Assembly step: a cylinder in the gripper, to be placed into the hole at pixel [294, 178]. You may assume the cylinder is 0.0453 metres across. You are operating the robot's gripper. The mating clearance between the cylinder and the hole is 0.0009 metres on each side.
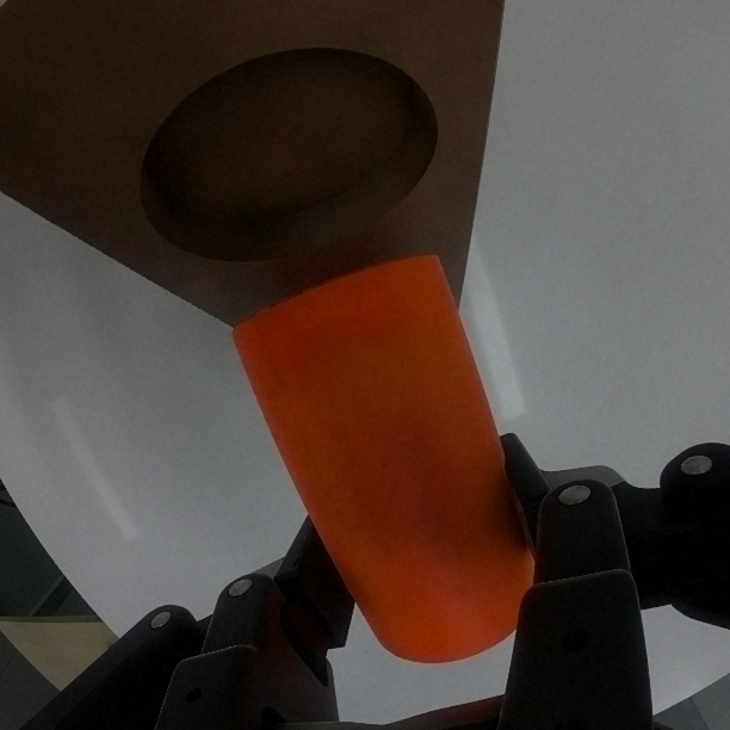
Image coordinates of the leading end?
(334,293)

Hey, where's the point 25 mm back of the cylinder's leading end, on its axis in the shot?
(375,404)

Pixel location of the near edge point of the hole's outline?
(258,57)

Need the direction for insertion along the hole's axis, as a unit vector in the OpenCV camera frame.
[-0.33, -0.93, 0.14]

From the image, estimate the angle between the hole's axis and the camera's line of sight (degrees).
48.8

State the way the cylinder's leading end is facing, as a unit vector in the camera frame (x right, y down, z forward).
[-0.34, -0.92, -0.18]

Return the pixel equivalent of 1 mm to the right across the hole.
6.5

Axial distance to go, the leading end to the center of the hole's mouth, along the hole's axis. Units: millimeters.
9.0 mm

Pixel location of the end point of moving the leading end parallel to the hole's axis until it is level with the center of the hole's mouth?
(322,258)

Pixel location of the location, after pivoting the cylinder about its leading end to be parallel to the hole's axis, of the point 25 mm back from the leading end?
(372,407)

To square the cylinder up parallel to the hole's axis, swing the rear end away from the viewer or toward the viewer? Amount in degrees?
18.0 degrees toward

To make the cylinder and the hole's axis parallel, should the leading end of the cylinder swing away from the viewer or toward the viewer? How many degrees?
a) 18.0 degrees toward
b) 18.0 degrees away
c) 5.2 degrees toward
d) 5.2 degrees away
b

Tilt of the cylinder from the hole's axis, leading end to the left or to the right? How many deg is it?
2.4 degrees left

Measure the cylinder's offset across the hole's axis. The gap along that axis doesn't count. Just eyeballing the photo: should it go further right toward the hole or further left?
It should go further left.

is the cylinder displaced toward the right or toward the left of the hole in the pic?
toward the right

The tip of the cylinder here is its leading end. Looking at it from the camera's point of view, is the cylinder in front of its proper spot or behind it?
behind

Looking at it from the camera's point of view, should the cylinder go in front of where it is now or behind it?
front
